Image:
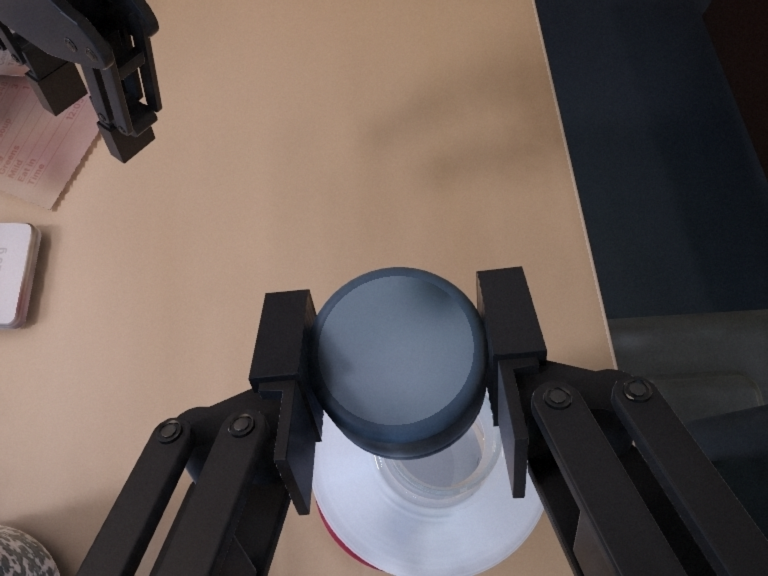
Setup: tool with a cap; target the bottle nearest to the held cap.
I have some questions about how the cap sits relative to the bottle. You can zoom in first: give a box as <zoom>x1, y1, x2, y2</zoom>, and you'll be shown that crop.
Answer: <zoom>260, 216, 620, 576</zoom>
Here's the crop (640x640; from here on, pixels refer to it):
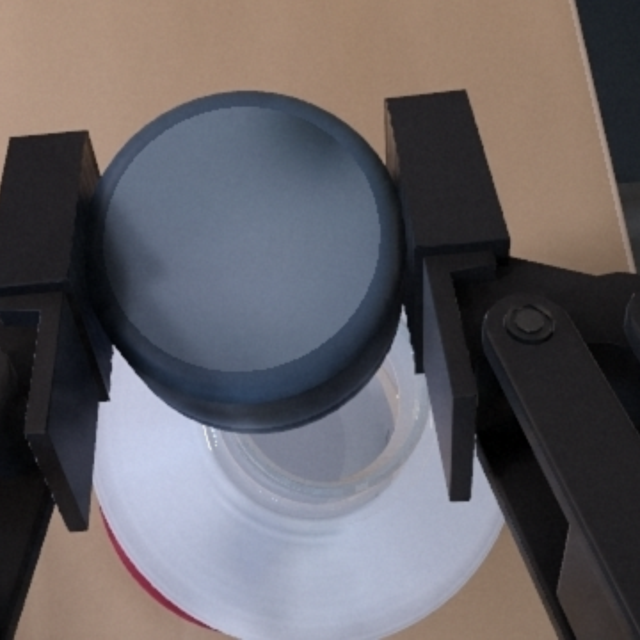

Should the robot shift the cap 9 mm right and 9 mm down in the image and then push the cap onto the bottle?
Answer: No. Swing the cap's rear end 6.8 deg right and 5.8 deg down in the image, pivoting on its leading end. Then make that move, and guide it straight on.

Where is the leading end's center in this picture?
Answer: (256, 285)

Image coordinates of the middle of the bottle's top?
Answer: (328, 385)

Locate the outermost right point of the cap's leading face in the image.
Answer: (403, 280)

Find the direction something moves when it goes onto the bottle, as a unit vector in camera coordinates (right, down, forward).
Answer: [0.00, 0.32, 0.95]

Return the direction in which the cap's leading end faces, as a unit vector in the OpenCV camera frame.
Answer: [0.12, 0.41, 0.90]

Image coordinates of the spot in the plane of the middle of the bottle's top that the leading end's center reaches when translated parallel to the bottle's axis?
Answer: (251, 311)

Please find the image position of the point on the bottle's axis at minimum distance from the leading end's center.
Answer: (344, 370)
